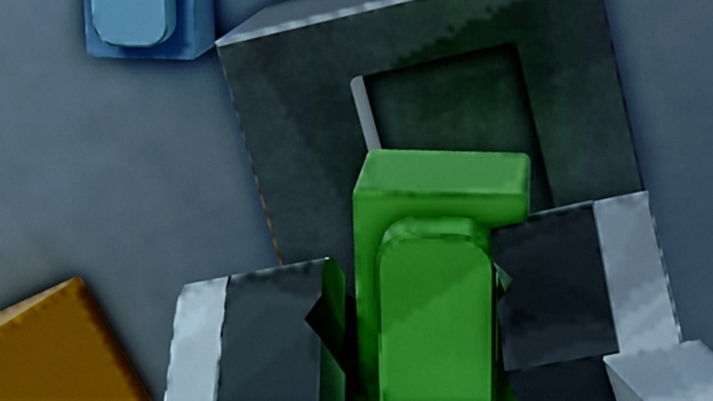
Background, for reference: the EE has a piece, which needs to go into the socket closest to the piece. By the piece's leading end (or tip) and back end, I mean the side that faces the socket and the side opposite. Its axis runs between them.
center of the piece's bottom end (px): (449, 294)
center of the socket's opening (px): (466, 199)
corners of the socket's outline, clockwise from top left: (348, 78), (515, 40), (580, 317), (421, 348)
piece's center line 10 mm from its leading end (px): (440, 345)
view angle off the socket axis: 18.4°
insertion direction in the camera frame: [0.10, -0.24, 0.97]
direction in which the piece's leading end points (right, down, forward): [0.11, -0.33, 0.94]
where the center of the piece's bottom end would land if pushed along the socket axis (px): (463, 214)

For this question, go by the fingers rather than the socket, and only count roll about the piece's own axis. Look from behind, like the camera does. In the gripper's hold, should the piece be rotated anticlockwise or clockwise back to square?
It should be rotated anticlockwise by 14.4 degrees.

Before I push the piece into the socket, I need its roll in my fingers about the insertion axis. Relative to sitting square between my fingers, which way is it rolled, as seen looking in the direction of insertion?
Clockwise

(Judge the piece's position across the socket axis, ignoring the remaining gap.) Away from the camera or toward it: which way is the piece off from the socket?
away

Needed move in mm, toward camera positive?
2 mm

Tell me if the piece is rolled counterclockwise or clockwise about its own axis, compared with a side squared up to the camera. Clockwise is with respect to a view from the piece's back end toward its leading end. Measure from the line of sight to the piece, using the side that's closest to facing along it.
counterclockwise

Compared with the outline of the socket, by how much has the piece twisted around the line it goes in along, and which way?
Clockwise, 14.0°.

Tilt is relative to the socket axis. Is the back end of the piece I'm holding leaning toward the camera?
No.

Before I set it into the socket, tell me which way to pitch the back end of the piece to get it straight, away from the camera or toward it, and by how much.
Toward the camera by 5.3°
